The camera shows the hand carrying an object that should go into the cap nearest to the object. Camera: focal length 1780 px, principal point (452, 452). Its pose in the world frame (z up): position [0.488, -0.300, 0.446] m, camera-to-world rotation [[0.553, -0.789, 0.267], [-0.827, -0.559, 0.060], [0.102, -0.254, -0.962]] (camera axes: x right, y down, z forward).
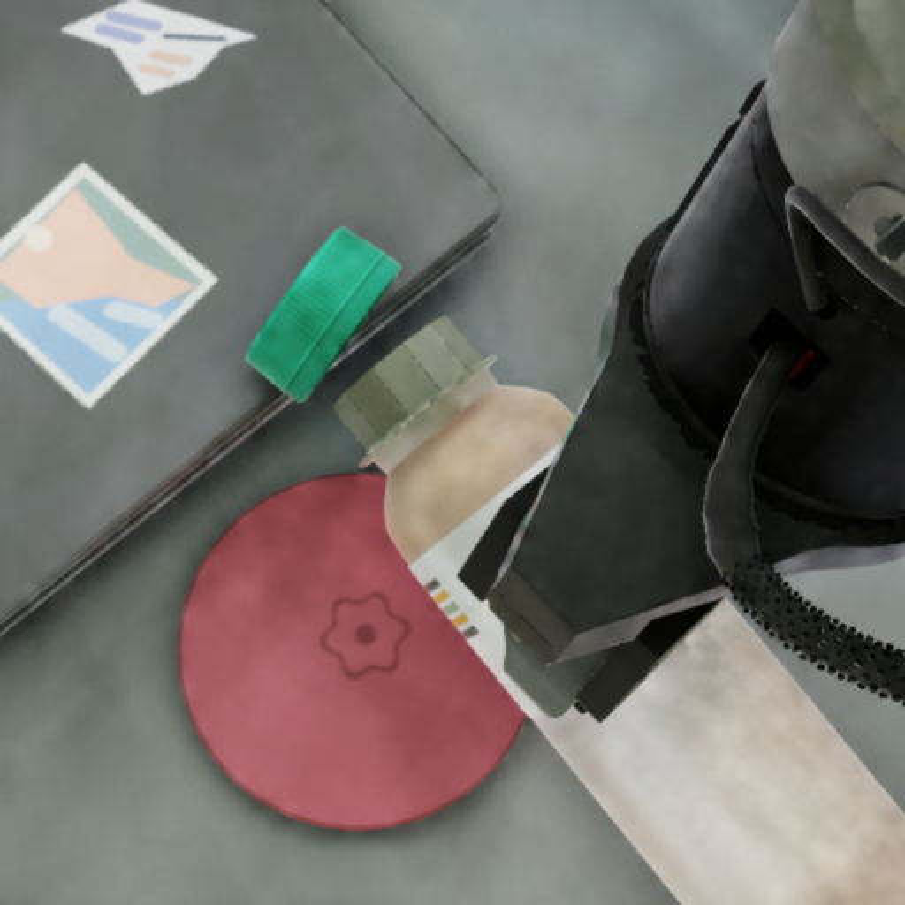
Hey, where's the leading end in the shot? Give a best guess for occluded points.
(389, 362)
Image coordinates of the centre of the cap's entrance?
(352, 335)
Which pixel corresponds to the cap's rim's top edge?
(394, 276)
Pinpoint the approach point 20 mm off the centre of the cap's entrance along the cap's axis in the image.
(420, 385)
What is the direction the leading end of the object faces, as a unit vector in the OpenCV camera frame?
[-0.63, -0.77, 0.03]
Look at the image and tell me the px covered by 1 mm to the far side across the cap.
0.1
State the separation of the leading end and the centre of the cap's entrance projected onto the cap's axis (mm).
10.8 mm
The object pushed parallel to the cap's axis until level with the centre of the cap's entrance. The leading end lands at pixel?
(351, 335)
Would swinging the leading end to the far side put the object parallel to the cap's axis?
No
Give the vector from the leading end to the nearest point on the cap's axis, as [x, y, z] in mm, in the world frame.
[1.3, 0.6, -4.3]
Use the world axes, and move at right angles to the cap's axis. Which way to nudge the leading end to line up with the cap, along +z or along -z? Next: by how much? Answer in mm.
-z, 4.3 mm
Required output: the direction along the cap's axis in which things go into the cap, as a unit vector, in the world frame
[0.00, 0.99, 0.13]
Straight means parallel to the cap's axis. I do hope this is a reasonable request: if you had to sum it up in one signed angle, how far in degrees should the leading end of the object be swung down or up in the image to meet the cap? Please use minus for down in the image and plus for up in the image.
-15°
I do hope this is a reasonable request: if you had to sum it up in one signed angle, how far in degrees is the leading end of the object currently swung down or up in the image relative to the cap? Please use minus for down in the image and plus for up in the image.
+15°
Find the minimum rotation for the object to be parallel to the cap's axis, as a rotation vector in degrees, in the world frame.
[1, -2, 15]
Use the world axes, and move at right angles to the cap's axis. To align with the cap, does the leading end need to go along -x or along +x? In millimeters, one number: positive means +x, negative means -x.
+1.3
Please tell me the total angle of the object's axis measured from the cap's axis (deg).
16°
